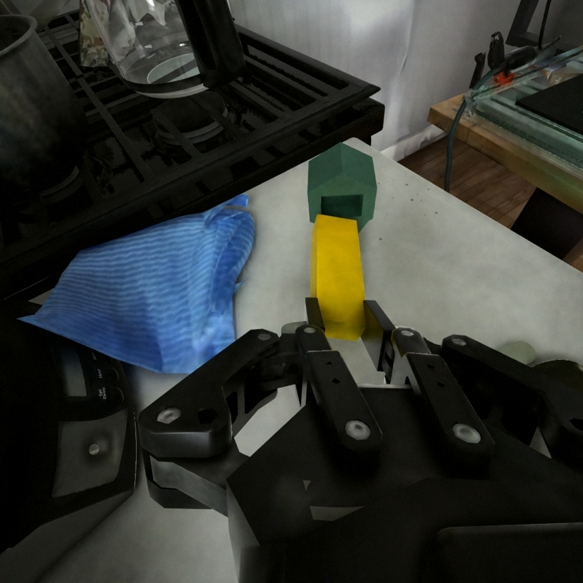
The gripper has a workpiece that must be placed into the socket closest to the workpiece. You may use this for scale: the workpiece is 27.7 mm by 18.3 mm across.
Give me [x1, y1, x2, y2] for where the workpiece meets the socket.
[200, 170, 450, 420]
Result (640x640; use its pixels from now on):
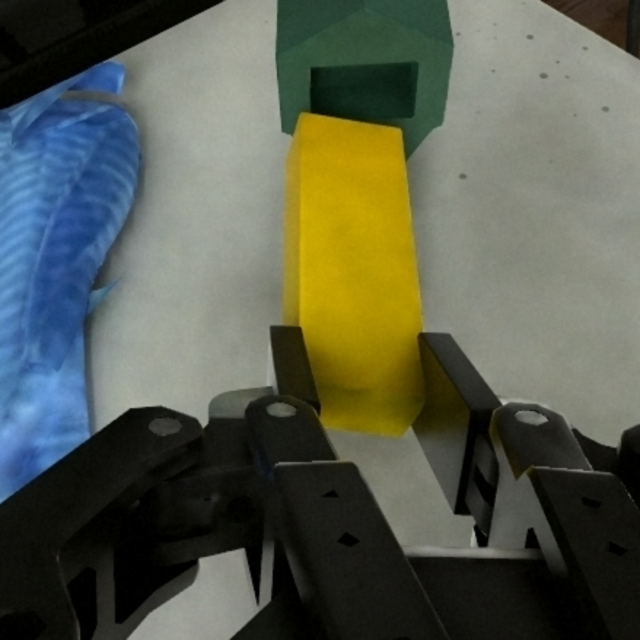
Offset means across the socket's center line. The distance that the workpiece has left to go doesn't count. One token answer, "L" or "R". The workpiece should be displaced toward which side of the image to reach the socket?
R
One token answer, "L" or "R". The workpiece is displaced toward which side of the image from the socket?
L
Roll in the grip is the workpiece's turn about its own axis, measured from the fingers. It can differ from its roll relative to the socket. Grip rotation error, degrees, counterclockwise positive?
-7.2°
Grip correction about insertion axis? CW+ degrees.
-7.2°
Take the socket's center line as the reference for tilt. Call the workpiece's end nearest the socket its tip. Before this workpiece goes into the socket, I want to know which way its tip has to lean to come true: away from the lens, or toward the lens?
Toward the lens
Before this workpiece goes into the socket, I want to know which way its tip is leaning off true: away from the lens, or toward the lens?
Away from the lens
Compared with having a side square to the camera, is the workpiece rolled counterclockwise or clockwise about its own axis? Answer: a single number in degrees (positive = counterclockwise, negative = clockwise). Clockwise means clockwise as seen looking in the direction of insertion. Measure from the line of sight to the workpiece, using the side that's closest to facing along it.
-17.4
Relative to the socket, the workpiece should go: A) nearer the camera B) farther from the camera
A
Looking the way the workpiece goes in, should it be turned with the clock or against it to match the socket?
Against it
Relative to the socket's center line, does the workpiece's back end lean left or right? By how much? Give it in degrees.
Right, 0.4°
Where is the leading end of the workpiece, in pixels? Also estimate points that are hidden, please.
[342, 144]
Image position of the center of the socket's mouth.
[362, 93]
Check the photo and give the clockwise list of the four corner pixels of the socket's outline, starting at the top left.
[308, 67], [419, 61], [413, 117], [310, 122]
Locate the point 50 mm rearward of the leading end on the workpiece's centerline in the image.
[348, 288]
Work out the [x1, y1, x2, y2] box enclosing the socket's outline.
[308, 61, 419, 122]
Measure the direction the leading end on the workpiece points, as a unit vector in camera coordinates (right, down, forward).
[0.05, -0.80, 0.60]
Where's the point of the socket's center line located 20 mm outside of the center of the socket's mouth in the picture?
[365, 145]
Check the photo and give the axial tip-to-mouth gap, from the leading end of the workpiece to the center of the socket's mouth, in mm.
11.8 mm
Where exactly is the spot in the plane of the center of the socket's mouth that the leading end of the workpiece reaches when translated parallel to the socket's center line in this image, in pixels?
[341, 114]
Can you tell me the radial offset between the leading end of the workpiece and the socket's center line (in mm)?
9.2 mm
